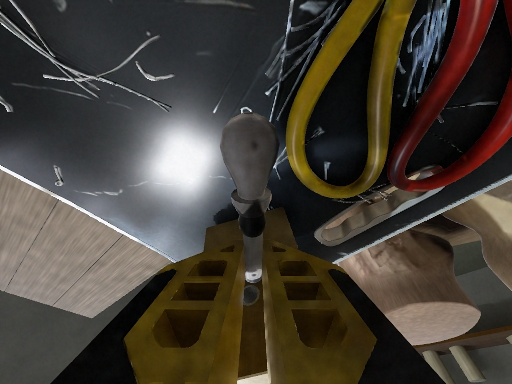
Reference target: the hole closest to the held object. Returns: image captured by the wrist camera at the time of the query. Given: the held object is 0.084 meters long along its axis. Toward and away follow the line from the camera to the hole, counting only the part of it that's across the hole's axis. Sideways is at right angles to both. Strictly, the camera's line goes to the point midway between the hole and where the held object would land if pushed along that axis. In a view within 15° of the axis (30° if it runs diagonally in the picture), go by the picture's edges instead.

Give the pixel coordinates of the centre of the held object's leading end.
(254, 279)

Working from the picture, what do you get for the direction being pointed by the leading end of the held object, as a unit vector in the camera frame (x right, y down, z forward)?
[0.00, 0.80, 0.60]

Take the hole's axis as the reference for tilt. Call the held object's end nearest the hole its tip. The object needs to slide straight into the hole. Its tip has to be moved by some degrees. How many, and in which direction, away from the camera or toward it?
7.4 degrees, toward the camera.

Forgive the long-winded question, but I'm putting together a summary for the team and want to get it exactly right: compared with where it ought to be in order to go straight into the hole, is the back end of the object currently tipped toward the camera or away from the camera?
Toward

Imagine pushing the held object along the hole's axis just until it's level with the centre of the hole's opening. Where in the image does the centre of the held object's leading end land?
(259, 290)

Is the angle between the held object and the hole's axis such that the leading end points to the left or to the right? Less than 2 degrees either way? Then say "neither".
Left

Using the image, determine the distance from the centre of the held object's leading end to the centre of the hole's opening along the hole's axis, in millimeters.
12 mm

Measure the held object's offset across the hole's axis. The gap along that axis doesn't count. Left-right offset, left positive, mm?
-6 mm

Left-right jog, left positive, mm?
6 mm

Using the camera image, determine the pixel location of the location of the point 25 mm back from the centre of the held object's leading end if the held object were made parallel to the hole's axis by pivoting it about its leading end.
(239, 250)

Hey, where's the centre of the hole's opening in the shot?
(249, 294)

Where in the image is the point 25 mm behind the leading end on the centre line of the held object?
(253, 249)
